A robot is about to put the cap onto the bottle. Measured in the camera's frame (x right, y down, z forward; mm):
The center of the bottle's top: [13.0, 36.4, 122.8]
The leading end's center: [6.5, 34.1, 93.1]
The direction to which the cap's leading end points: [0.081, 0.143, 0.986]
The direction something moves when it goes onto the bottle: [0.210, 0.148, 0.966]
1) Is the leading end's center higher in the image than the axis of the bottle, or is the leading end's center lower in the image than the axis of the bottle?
Lower
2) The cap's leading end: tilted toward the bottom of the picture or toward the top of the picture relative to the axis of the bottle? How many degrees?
0°
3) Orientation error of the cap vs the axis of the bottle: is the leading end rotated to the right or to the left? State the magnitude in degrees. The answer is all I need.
7° left
